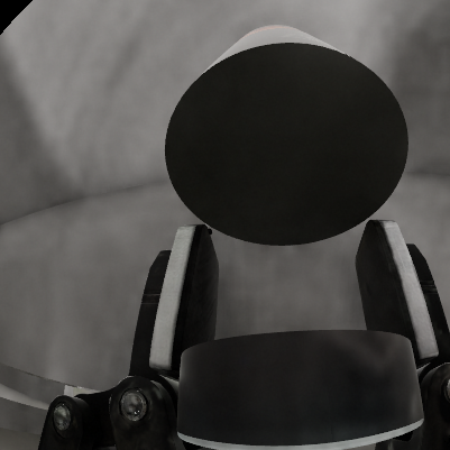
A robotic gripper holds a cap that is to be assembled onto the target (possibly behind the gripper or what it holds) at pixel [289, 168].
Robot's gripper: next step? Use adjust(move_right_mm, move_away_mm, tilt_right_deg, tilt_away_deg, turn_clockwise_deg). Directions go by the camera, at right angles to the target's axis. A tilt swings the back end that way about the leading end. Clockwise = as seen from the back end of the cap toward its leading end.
adjust(1.6, -22.1, 1, -1, 0)
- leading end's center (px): x=297, y=365
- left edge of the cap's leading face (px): x=191, y=366
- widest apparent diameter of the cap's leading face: 230 px
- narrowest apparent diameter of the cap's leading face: 48 px
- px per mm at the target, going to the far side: 5.0

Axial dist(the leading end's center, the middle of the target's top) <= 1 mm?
no
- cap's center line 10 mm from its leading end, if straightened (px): x=301, y=420
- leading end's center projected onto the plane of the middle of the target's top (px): x=288, y=251
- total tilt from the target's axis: 2 degrees
